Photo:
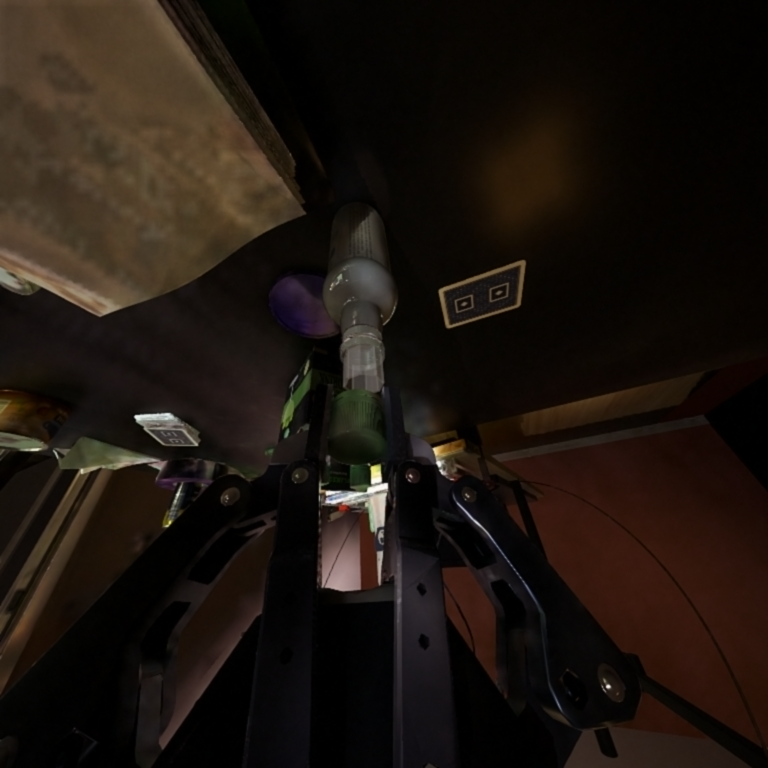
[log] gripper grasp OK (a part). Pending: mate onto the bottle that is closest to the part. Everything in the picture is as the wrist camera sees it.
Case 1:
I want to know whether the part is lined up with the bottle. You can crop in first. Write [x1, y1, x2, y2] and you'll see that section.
[290, 340, 440, 490]
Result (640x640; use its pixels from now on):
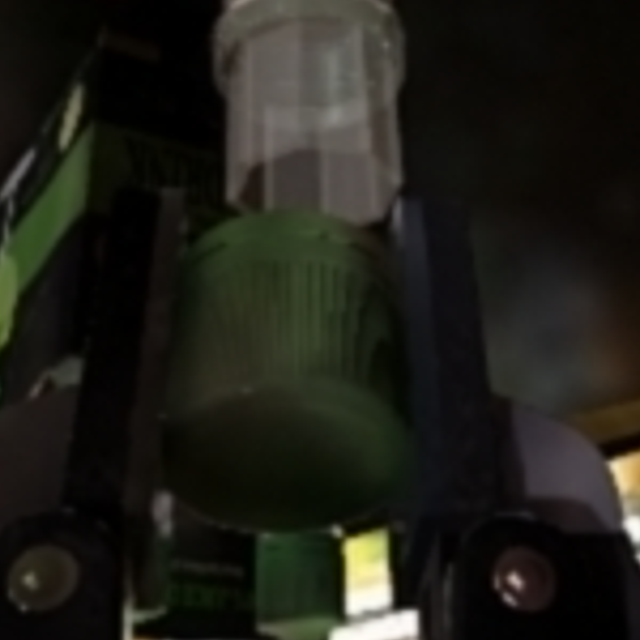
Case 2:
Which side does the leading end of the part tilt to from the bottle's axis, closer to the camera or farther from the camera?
farther
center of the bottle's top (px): (314, 191)
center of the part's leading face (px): (288, 291)
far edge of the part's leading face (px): (290, 363)
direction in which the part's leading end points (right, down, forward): [-0.08, -0.66, 0.74]
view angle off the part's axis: 47°
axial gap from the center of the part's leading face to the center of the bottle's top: 12.9 mm
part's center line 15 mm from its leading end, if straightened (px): (290, 420)
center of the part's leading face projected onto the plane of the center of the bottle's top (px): (286, 193)
